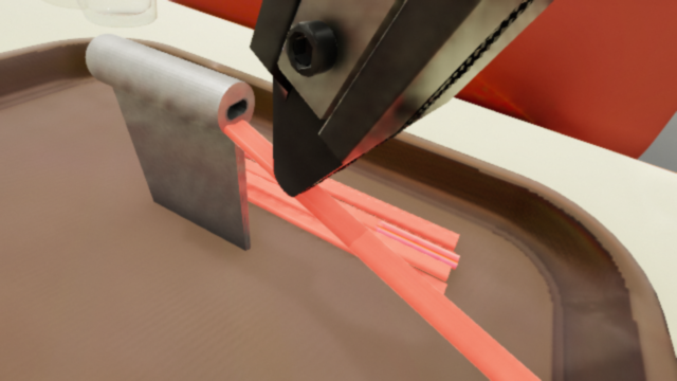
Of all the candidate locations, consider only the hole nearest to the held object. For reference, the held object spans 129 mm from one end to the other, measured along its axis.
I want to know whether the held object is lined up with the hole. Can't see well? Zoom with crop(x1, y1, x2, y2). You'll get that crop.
crop(190, 60, 300, 170)
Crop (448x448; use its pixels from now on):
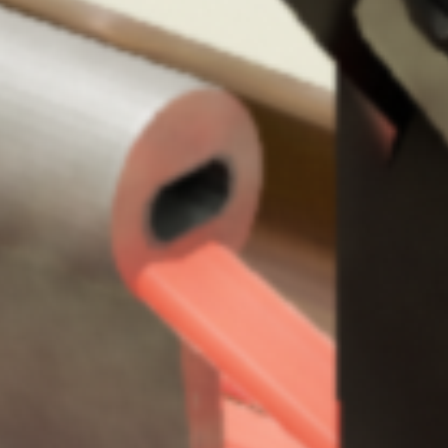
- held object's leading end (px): (181, 270)
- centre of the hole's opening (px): (191, 200)
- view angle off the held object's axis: 51°
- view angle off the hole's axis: 54°
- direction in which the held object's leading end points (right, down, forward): [-0.71, -0.61, 0.34]
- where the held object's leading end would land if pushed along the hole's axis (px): (161, 262)
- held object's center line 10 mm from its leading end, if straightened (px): (313, 325)

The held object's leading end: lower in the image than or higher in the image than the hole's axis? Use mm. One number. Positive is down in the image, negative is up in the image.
4

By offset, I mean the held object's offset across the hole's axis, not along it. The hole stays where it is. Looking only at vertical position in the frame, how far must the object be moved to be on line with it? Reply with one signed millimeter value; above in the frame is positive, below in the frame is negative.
+4 mm

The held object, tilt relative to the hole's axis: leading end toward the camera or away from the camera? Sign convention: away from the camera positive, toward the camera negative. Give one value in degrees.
6

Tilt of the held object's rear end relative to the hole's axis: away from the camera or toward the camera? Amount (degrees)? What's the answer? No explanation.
toward, 6°

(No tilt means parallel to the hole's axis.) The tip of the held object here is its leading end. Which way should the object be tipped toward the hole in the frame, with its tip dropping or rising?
dropping

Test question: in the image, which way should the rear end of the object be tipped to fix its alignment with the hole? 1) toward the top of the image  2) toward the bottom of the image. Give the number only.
1
